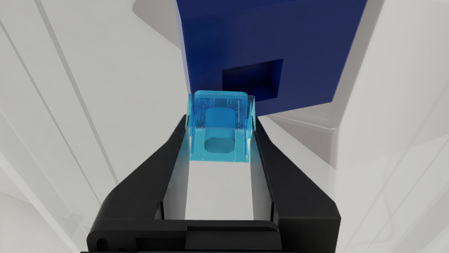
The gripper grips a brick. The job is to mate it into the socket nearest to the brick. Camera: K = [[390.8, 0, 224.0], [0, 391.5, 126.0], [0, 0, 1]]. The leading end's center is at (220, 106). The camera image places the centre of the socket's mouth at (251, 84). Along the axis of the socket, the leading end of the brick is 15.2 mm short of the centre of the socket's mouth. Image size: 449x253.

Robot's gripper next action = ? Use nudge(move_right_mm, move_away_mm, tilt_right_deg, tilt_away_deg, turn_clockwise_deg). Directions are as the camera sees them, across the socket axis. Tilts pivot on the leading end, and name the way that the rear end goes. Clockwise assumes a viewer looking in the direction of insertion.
nudge(19.4, 10.0, 13, 3, -3)

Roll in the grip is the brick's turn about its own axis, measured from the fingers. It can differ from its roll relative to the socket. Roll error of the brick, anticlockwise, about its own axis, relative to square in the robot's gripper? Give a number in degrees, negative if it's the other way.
-2.3
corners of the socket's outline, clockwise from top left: (221, 69), (283, 58), (277, 97), (223, 108)
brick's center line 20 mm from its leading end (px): (219, 139)
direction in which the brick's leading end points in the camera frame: [0.01, -0.83, 0.56]
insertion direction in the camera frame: [-0.22, -0.81, 0.55]
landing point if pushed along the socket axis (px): (214, 84)
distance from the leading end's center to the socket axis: 21.8 mm
